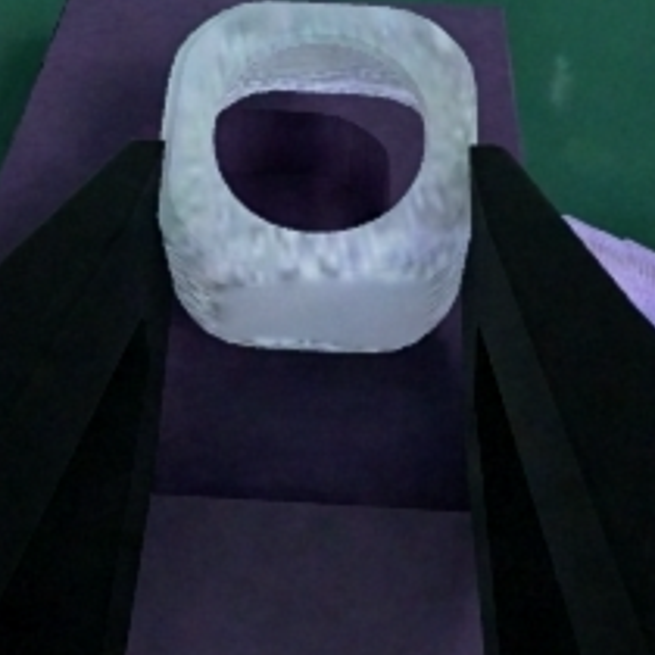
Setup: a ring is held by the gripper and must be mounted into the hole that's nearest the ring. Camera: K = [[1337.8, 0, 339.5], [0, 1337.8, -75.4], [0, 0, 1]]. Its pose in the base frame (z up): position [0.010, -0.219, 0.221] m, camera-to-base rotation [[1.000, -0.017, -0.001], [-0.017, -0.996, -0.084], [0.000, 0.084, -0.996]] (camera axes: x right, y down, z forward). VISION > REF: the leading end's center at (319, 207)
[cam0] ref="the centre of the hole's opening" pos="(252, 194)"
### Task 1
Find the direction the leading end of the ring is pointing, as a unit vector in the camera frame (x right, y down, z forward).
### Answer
[-0.02, 0.59, 0.81]

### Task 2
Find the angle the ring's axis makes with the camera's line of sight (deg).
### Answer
24.1°

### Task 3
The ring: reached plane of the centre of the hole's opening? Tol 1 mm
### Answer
No

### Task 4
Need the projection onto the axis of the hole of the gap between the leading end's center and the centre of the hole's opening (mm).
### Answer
11.3 mm

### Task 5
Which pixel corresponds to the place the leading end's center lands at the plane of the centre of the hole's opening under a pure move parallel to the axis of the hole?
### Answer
(315, 297)

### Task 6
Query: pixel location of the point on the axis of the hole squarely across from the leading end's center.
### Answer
(253, 108)

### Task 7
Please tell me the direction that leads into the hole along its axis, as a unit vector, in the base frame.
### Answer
[-0.05, -0.91, -0.42]

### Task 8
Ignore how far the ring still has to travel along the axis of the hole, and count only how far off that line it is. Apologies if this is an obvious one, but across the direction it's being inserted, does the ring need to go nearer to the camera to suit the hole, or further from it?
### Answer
further

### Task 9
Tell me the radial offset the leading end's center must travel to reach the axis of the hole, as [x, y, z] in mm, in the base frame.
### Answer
[-6.7, 6.5, -13.0]

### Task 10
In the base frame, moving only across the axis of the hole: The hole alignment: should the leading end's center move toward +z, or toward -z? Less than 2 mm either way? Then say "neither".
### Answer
-z

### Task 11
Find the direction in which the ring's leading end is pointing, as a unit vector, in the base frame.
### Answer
[-0.03, -0.65, -0.76]

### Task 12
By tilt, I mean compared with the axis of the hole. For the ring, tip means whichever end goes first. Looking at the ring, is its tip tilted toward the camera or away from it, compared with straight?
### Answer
away

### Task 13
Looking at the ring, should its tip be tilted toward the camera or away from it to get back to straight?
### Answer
toward

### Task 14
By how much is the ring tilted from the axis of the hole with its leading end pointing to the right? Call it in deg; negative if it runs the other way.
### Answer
1.6
